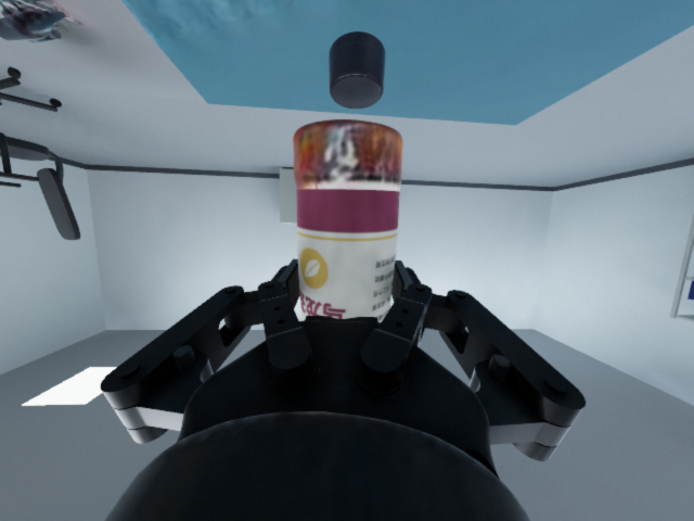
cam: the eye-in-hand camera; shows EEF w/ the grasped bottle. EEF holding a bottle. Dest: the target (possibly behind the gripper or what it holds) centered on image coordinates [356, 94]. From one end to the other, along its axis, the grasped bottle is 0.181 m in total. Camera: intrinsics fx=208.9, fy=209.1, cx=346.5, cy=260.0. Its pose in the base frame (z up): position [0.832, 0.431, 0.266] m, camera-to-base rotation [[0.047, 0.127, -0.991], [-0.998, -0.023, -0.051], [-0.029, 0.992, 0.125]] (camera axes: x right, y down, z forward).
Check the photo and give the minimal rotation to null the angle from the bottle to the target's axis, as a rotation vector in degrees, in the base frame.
[-1, 10, 0]
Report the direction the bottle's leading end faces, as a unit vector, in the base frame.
[0.17, 0.02, -0.99]
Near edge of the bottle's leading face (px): x=347, y=115
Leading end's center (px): x=347, y=134
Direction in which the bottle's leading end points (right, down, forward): [0.02, -0.96, -0.29]
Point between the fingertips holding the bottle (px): x=346, y=272
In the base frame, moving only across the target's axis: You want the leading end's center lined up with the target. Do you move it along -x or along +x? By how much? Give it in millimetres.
2 mm +x
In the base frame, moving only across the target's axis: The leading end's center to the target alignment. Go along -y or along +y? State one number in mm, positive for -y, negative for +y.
4
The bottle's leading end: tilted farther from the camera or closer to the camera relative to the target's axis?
Closer
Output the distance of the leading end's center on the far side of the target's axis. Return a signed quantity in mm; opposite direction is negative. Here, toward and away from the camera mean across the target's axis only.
2
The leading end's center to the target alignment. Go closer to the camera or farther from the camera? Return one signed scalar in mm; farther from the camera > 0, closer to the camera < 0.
-2
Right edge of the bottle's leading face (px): x=398, y=135
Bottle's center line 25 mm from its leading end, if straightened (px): x=346, y=179
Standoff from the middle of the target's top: 20 mm
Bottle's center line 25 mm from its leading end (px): x=347, y=180
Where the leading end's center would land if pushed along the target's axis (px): x=349, y=96
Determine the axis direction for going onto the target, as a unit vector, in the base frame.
[0.00, 0.00, -1.00]
